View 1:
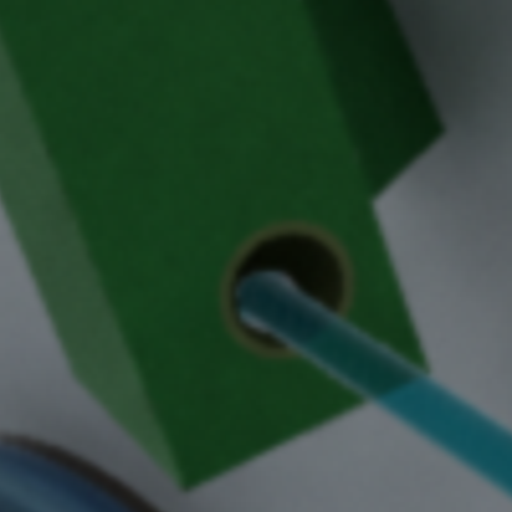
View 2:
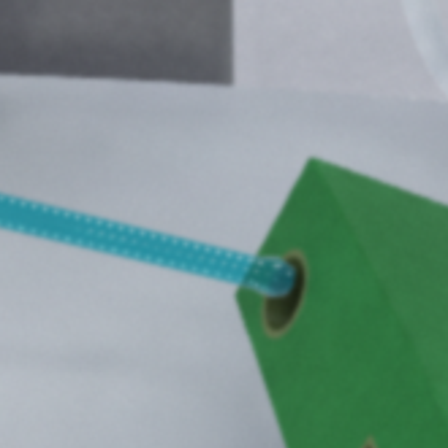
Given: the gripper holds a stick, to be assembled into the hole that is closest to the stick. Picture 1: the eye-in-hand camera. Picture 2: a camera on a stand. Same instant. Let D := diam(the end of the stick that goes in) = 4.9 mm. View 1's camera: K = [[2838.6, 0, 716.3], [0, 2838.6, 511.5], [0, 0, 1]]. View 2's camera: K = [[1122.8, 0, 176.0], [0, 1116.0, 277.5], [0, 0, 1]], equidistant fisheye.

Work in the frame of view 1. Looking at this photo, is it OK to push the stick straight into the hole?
Not yet. Swing the stick's rear end 3° left, pivoting on its leading end. Shift the stick 3 mm right. Then slide it straight in.
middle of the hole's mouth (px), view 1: (287, 290)
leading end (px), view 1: (254, 291)
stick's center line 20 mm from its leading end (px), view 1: (362, 363)
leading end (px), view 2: (291, 281)
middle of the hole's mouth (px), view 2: (284, 293)
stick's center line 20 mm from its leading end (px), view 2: (142, 245)
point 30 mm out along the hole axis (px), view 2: (64, 228)
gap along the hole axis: 1 mm
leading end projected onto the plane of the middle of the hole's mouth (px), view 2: (297, 282)
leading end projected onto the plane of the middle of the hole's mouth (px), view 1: (251, 289)
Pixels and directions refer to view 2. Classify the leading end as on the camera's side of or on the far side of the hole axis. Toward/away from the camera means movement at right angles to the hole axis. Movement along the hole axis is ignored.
camera's side
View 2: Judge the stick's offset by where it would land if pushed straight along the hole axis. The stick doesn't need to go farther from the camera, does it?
Yes, it does.
